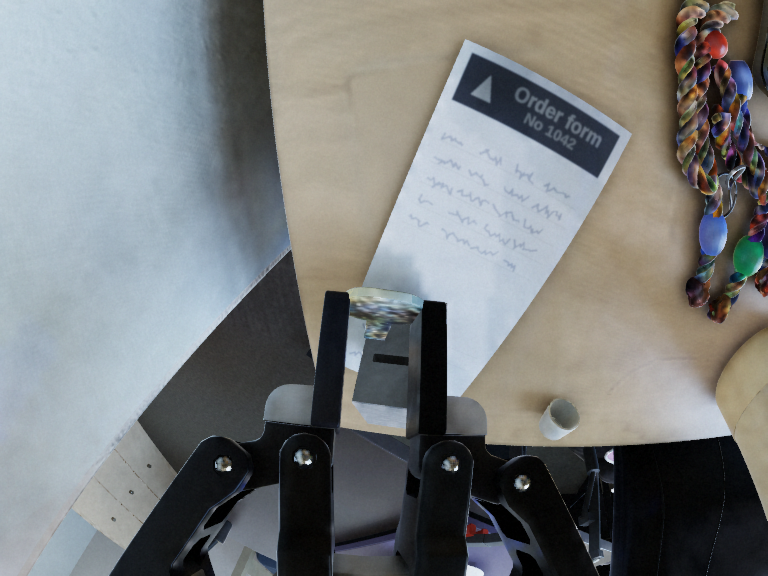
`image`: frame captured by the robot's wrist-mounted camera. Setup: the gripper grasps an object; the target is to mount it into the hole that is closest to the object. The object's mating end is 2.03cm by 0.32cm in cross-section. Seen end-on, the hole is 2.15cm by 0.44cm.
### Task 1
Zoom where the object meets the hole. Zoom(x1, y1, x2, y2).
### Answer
zoom(220, 200, 450, 430)
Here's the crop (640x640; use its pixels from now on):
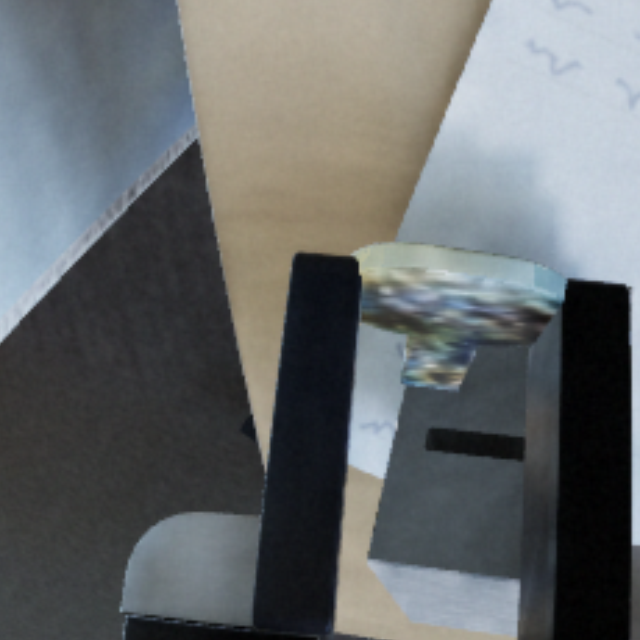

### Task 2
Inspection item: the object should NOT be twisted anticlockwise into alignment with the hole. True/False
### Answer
True

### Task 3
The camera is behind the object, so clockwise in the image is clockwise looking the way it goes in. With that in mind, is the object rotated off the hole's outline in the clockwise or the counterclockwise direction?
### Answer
It's rotated off in the counterclockwise direction.

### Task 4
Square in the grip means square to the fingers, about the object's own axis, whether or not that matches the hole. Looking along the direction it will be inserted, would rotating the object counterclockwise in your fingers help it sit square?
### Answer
Yes

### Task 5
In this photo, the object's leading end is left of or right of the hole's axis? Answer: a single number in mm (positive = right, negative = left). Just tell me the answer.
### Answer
-6

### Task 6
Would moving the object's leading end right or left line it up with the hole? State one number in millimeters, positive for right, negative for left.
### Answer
6

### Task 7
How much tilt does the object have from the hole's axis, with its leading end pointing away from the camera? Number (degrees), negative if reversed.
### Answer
17.7

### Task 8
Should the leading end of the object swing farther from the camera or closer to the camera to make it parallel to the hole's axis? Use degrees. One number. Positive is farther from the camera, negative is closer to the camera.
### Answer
-17.7

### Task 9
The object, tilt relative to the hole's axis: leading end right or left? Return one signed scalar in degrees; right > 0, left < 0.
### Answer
-8.0

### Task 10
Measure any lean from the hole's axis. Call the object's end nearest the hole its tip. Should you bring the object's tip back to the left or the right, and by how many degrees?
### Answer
The right, 8.0°

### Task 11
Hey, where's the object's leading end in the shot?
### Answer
[430, 377]

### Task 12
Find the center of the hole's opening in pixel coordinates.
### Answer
[488, 445]

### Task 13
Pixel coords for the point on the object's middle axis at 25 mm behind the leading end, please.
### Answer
[444, 336]

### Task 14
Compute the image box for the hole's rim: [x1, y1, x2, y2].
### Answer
[423, 426, 552, 464]

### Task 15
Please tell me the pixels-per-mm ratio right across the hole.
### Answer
5.9

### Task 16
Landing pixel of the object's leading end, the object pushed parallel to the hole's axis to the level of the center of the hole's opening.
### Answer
[453, 447]
